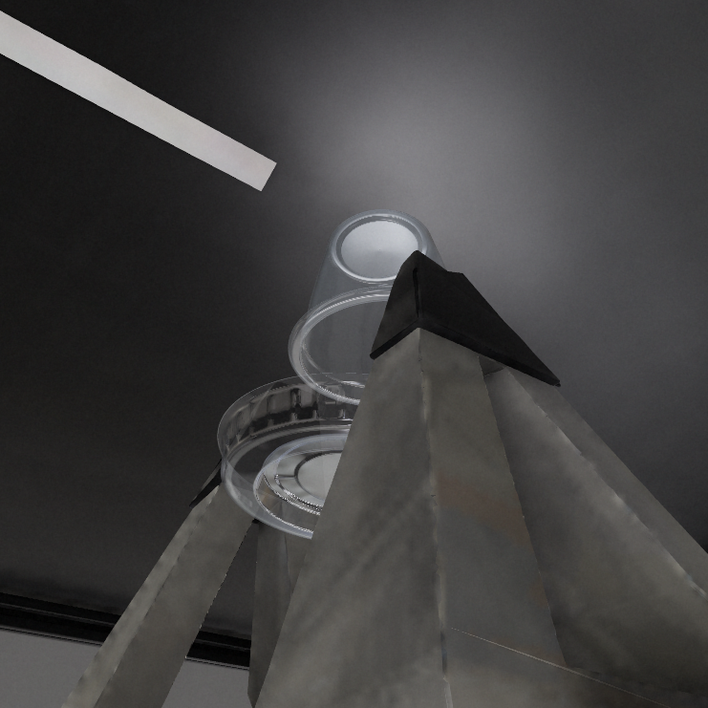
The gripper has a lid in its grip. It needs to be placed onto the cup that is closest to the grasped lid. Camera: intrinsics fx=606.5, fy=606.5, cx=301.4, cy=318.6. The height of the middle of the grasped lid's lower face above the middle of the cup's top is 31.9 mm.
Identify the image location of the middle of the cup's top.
x=384, y=357
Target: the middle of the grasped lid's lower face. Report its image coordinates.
x=353, y=455
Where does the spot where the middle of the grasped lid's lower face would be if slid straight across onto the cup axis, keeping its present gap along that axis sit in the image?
x=391, y=493
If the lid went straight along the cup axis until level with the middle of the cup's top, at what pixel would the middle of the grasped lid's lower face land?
x=351, y=313
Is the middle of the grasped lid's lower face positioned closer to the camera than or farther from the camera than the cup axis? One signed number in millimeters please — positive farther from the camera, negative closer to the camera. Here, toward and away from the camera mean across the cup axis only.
-15
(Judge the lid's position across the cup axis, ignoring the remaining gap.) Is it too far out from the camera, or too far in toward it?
Too far in toward the camera, 15 mm.
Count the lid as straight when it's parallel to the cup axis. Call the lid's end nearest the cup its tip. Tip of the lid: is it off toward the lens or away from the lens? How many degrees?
Away from the lens, 2°
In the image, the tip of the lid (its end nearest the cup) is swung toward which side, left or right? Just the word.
right
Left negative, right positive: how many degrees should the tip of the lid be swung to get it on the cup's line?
-3°
